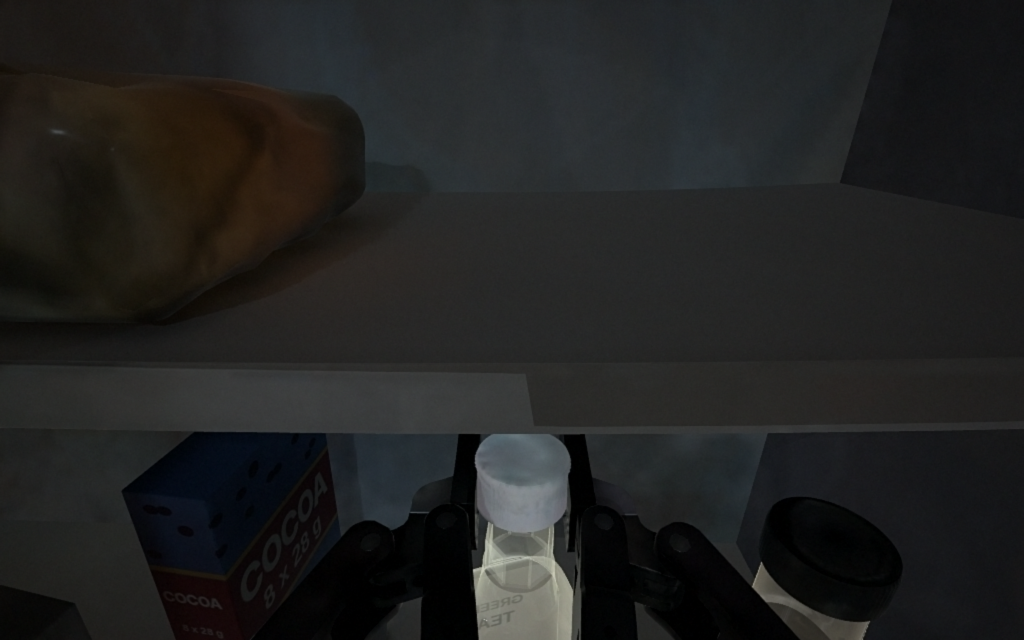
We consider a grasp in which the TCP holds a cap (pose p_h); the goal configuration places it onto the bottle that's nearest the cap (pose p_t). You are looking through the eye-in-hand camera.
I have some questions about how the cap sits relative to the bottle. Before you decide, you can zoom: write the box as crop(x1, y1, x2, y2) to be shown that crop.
crop(430, 400, 670, 640)
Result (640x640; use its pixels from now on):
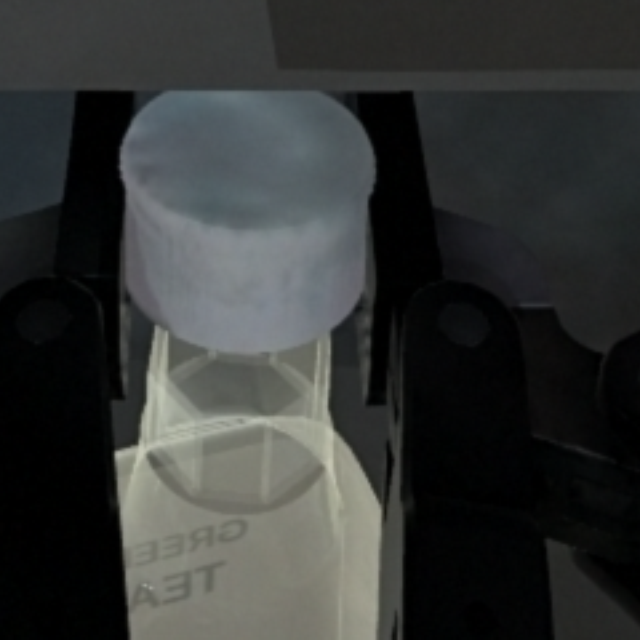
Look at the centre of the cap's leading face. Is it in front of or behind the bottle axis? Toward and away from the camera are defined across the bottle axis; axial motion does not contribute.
In front
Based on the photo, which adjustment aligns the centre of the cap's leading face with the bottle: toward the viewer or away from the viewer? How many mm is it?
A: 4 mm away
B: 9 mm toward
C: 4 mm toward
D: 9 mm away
A
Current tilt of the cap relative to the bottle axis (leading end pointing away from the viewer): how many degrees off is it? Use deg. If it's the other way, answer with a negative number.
-1
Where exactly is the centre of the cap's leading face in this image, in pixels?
(243, 257)
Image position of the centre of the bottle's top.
(240, 350)
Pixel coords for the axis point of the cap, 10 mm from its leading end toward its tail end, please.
(246, 191)
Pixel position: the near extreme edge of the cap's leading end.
(237, 354)
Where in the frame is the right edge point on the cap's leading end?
(367, 265)
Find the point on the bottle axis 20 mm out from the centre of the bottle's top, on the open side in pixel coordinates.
(247, 230)
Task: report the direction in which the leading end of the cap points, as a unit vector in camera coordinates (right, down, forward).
[-0.02, 0.93, 0.36]
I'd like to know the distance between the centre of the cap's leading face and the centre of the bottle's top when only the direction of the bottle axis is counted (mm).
19
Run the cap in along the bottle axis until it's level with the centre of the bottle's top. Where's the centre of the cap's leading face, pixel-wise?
(236, 376)
